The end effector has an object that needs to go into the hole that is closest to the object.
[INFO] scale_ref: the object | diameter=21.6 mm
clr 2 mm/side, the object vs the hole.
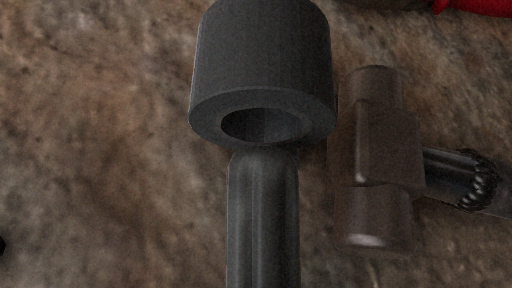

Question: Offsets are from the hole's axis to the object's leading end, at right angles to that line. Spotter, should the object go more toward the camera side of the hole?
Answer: Yes
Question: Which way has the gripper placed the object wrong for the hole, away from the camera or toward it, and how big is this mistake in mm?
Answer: Away from the camera, 3 mm.
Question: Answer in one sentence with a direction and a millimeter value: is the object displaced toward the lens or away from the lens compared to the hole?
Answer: It is displaced 3 mm away from the lens.
